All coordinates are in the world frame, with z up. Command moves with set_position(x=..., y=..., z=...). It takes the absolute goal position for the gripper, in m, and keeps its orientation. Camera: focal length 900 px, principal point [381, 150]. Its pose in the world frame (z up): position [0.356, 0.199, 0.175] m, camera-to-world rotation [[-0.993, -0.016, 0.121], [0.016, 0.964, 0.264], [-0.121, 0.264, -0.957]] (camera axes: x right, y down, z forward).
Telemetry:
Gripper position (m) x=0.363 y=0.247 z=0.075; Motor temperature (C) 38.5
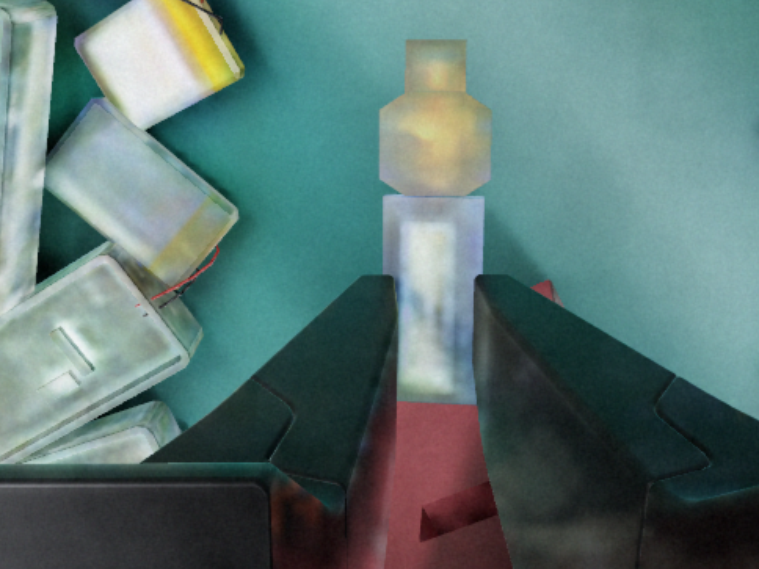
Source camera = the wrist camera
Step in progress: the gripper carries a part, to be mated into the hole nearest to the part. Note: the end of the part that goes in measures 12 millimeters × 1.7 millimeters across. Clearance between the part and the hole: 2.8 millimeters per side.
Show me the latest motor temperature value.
38.5 C

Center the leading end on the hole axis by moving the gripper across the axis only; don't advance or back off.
set_position(x=0.363, y=0.247, z=0.075)
